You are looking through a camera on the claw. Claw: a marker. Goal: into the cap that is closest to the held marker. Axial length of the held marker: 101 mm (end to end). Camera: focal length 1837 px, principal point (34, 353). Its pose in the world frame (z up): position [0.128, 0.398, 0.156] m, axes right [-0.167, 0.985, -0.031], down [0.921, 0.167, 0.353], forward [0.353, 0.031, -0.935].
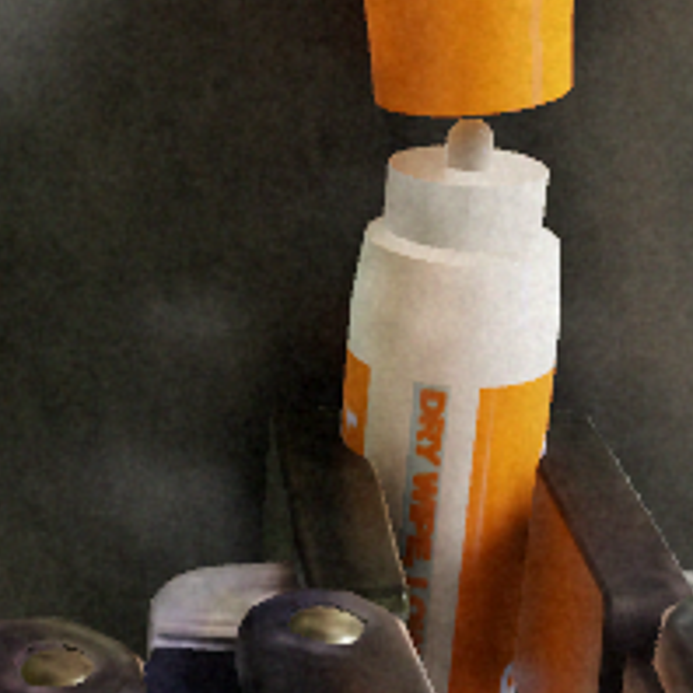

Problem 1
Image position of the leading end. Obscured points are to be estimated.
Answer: (472, 118)
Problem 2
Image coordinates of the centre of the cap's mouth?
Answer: (471, 91)
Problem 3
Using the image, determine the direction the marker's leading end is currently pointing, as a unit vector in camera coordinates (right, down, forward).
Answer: [0.01, -0.93, -0.37]
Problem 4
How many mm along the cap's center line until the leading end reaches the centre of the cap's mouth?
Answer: 2.2 mm
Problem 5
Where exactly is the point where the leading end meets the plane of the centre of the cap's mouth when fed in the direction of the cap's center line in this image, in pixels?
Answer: (471, 91)
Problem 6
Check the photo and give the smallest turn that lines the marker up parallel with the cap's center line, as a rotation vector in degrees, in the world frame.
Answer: [0, -1, 8]
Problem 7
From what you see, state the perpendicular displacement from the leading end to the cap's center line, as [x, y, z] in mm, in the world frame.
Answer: [0.0, 0.0, 0.0]
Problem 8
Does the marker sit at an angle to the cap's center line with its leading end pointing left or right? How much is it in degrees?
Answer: Right, 8 degrees
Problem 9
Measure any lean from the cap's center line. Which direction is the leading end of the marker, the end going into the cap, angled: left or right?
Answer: right
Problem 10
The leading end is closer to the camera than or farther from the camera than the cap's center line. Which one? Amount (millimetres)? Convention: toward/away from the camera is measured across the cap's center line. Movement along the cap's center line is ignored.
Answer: 0.0 mm
